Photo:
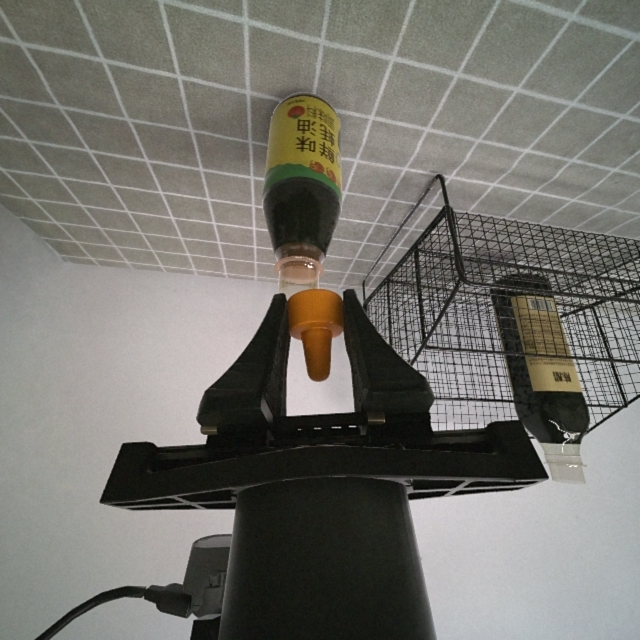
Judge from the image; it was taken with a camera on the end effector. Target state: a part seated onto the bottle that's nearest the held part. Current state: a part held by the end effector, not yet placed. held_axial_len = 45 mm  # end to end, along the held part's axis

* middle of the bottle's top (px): (299, 274)
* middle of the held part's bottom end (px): (314, 302)
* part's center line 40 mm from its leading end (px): (318, 372)
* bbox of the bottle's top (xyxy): [278, 263, 319, 284]
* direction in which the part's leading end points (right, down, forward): [-0.06, -0.91, 0.41]
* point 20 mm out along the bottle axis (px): (297, 303)
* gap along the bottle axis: 2.5 cm
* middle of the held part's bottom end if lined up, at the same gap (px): (297, 310)
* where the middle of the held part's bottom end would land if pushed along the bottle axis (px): (315, 264)
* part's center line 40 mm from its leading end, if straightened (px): (312, 373)

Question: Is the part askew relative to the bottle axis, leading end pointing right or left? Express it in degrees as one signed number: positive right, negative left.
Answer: -4

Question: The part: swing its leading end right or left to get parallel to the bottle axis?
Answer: right

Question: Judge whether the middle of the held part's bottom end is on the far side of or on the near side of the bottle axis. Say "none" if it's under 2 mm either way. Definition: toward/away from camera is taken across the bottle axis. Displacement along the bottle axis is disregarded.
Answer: near side

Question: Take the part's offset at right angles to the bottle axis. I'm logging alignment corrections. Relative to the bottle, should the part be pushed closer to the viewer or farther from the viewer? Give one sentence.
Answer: It should be pushed farther from the viewer.

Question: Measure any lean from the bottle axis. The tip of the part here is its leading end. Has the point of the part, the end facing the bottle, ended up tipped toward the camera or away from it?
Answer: Away from it

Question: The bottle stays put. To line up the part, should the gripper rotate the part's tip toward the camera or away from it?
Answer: Rotate the tip 4° toward the camera.
